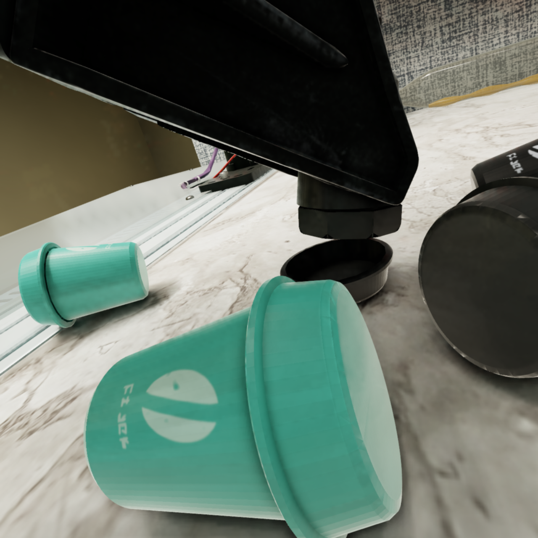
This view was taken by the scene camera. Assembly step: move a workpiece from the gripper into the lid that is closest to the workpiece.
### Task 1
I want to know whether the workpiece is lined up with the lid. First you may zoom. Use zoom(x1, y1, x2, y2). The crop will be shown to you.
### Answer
zoom(150, 100, 440, 390)
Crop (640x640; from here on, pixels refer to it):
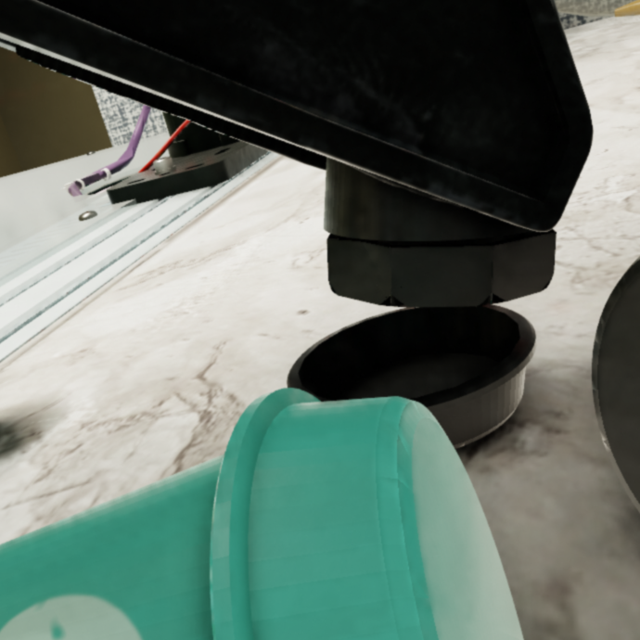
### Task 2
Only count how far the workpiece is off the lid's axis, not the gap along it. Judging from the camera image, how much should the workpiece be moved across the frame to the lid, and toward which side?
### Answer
6.3 mm toward the left
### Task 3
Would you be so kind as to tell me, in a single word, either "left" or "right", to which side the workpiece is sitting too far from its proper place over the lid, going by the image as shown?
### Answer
right
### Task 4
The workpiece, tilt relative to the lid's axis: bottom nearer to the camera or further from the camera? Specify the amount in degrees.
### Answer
Nearer, 6°
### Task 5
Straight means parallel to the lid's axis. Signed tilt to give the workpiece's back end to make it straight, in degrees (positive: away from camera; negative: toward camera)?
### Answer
-6°
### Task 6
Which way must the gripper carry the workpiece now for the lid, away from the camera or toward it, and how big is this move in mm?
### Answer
Away from the camera, 1.2 mm.
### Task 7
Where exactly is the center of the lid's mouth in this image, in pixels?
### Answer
(405, 349)
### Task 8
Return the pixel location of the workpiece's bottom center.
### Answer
(436, 281)
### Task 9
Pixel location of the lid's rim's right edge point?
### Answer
(518, 325)
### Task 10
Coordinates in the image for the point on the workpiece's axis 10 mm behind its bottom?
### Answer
(437, 208)
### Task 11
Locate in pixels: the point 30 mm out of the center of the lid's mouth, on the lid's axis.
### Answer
(359, 146)
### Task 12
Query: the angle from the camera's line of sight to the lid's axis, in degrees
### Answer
67°
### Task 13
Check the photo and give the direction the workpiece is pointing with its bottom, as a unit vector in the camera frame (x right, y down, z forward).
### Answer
[0.07, 0.94, 0.32]
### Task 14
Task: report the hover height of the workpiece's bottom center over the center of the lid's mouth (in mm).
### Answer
9.7 mm
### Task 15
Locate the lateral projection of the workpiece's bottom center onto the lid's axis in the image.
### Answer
(391, 288)
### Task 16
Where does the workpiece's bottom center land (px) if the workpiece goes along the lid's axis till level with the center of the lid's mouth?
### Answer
(449, 343)
